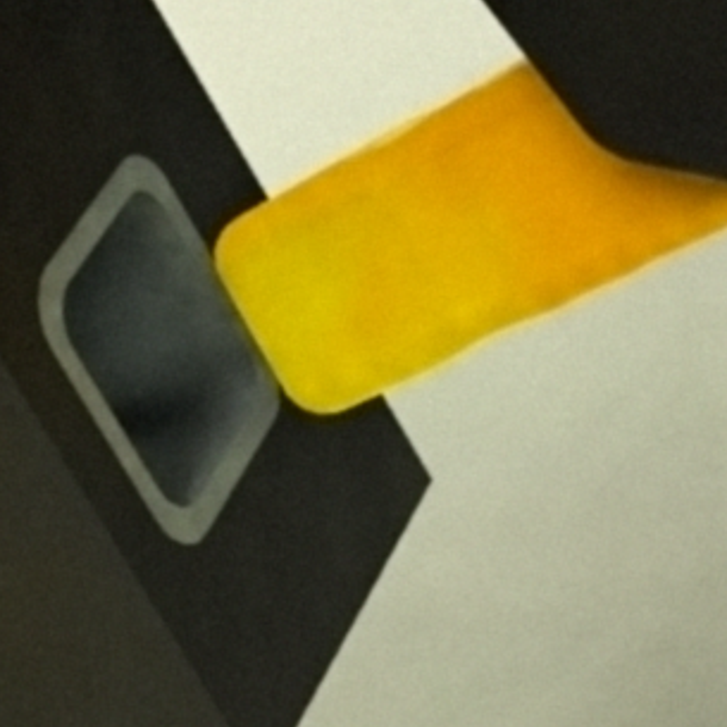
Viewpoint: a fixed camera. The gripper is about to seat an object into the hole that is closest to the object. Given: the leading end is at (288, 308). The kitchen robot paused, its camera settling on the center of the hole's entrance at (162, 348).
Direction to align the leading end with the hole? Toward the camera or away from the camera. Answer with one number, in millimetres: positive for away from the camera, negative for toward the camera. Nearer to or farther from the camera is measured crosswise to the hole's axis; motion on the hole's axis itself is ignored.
0.5
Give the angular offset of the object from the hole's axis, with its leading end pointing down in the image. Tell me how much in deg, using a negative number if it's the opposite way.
6.6
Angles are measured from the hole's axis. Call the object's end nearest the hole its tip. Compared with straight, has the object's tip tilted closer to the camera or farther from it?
Farther from the camera.
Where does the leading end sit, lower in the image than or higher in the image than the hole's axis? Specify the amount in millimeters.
Lower, 0.1 mm
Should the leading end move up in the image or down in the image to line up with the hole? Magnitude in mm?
Up, 0.1 mm
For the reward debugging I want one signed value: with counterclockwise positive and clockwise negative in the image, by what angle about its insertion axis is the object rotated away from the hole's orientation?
-14.6°
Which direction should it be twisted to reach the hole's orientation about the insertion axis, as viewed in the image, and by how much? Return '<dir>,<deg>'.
counterclockwise,14.6
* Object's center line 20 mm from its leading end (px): (533, 183)
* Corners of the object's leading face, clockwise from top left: (188, 254), (293, 192), (386, 360), (284, 427)
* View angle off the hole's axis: 57.4°
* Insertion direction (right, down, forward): [-0.78, 0.22, 0.58]
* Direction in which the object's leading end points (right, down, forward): [-0.62, 0.28, 0.73]
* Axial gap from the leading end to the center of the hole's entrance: 9.4 mm
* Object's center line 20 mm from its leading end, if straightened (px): (586, 210)
